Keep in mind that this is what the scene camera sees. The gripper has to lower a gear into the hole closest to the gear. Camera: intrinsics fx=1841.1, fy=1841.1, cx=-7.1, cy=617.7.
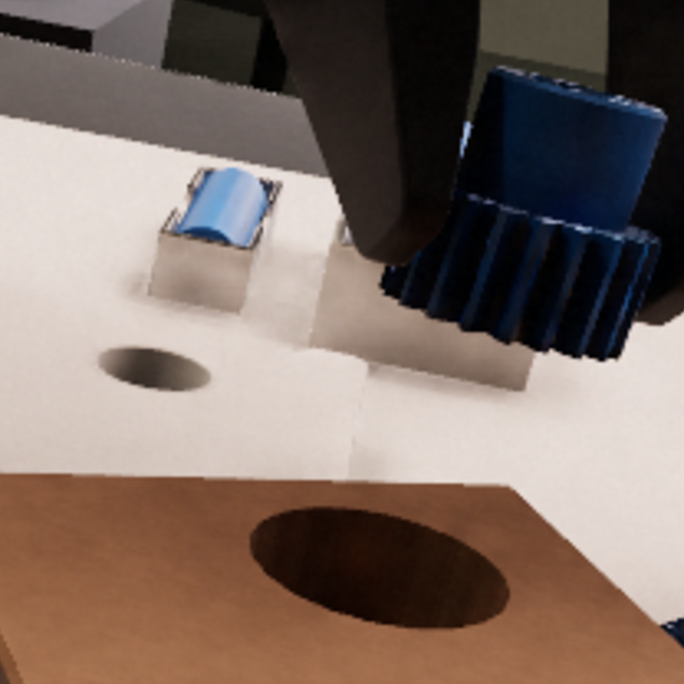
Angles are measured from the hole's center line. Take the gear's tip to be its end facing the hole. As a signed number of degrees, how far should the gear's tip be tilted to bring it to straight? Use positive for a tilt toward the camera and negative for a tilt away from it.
-7.4°

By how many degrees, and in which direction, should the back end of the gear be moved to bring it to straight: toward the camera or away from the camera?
7.4°, toward the camera

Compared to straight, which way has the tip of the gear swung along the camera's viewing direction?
Toward the camera

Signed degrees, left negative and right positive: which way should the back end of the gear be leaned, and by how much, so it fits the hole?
-3.8°

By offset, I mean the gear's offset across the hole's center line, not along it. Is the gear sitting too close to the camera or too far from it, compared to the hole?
Too far

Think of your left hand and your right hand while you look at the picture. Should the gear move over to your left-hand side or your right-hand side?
It should move over to the left-hand side.

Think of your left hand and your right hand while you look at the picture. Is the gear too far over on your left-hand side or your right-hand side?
It's too far over on the right-hand side.
